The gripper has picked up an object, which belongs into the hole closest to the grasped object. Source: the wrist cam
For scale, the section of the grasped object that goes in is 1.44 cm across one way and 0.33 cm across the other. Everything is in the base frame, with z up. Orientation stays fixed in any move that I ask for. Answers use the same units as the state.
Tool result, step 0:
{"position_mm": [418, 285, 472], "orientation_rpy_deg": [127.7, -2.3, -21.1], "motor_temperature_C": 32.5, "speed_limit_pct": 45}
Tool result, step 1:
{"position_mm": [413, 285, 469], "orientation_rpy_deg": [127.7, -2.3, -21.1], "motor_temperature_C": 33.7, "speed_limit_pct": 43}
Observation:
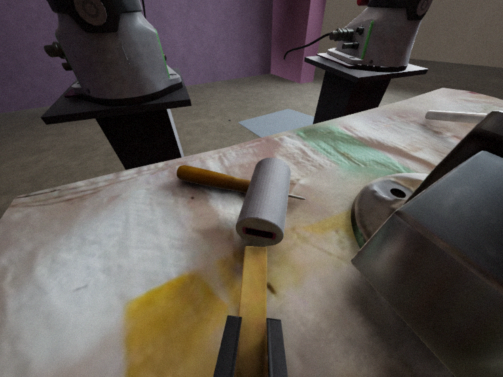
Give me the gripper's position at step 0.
[418, 285, 472]
